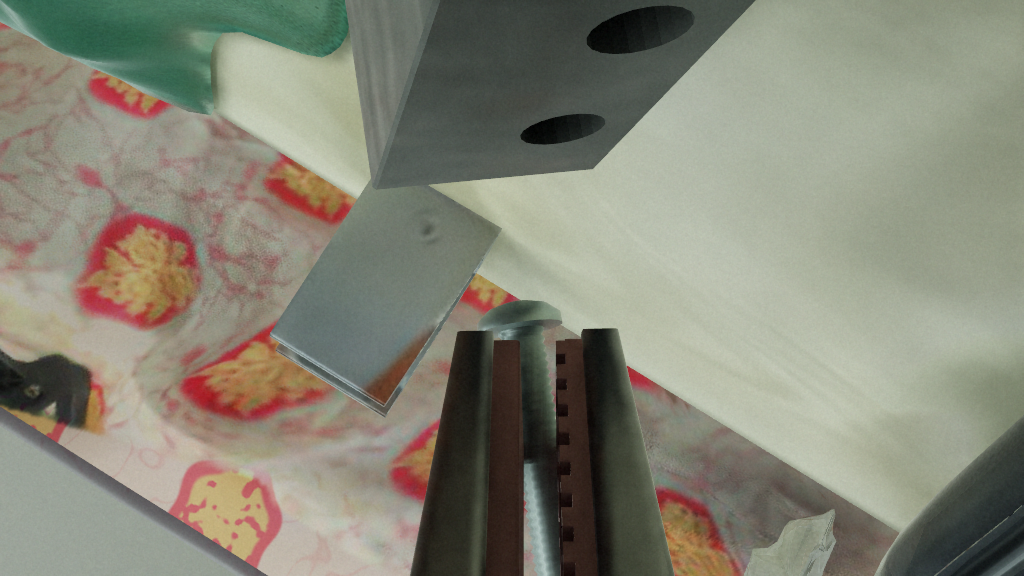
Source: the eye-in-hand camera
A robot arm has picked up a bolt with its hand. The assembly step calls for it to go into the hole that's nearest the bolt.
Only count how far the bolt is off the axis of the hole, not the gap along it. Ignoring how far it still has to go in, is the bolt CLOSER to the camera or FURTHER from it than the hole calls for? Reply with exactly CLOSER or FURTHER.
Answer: CLOSER

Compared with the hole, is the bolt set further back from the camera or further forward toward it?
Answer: Further forward

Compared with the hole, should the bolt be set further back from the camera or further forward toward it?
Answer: Further back

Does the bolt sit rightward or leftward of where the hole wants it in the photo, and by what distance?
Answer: Leftward, 10.2 mm

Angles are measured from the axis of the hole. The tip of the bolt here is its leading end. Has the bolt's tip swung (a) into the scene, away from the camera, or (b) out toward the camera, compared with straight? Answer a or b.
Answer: a
